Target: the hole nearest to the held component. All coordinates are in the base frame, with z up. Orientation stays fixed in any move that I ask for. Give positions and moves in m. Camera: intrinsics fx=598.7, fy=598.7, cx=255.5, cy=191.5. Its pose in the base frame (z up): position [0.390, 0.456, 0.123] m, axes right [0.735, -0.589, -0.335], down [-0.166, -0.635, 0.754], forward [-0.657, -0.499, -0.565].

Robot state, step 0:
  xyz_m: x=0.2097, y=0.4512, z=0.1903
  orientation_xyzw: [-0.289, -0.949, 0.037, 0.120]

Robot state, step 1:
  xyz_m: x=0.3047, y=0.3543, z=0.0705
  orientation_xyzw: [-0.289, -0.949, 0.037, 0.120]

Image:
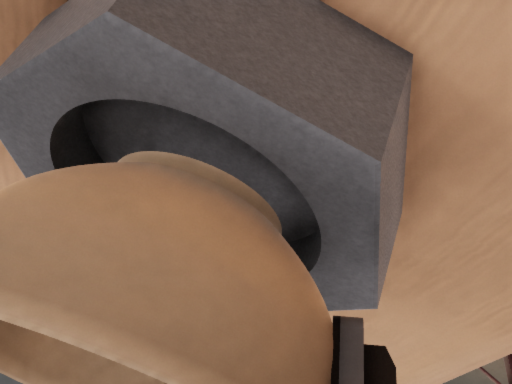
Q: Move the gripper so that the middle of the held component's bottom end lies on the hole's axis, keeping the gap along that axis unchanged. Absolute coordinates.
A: x=0.2951, y=0.3525, z=0.0705

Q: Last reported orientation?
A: [-0.289, -0.949, 0.037, 0.120]
